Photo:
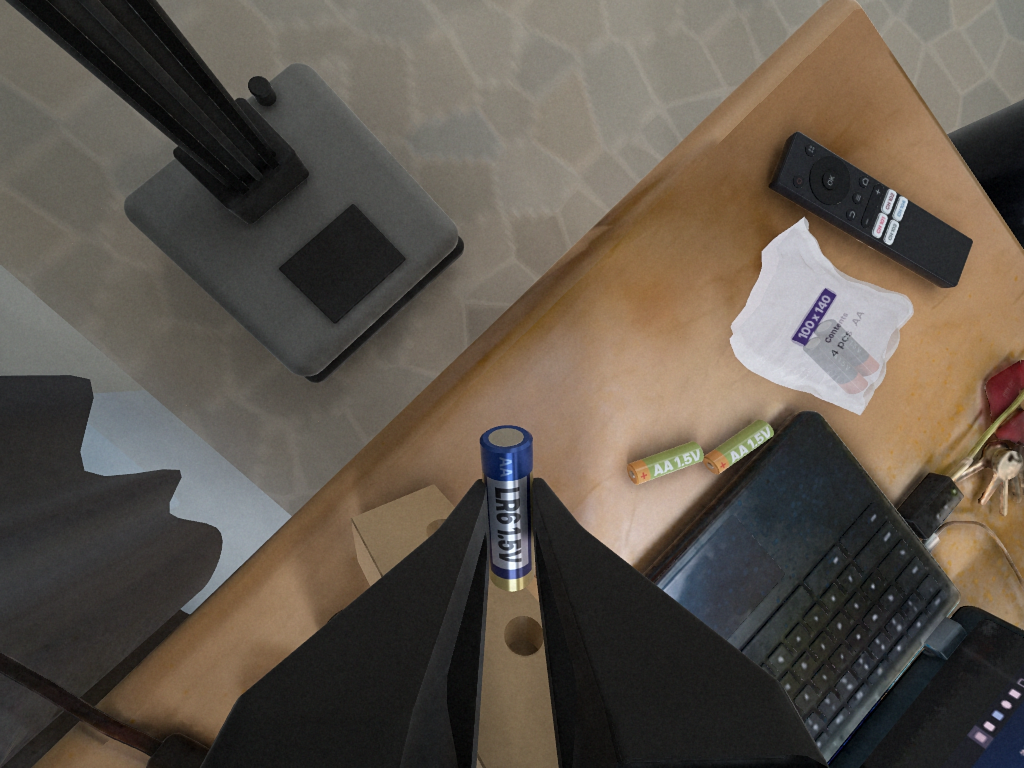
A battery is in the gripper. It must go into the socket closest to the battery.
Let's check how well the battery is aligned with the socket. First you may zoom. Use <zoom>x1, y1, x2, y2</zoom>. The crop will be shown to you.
<zoom>300, 348, 720, 768</zoom>
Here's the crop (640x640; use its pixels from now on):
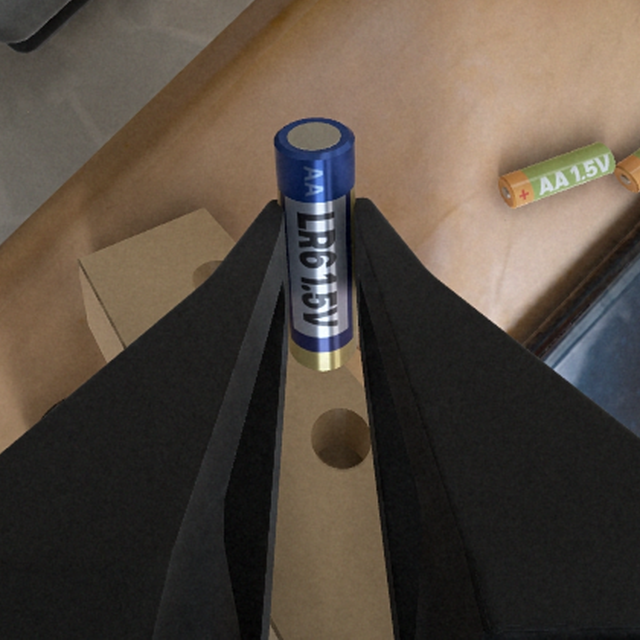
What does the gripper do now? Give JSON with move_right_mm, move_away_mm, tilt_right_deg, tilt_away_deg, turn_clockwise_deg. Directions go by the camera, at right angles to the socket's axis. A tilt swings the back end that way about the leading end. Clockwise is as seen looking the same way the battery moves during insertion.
{"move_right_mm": 5.3, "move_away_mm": 7.8, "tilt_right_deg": 4, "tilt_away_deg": -1, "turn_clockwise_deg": 0}
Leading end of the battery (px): (323, 344)
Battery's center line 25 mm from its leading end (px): (319, 249)
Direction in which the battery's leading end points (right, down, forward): [0.03, 0.92, 0.38]
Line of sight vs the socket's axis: 33°
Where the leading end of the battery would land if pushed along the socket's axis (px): (317, 468)
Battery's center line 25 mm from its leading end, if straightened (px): (327, 252)
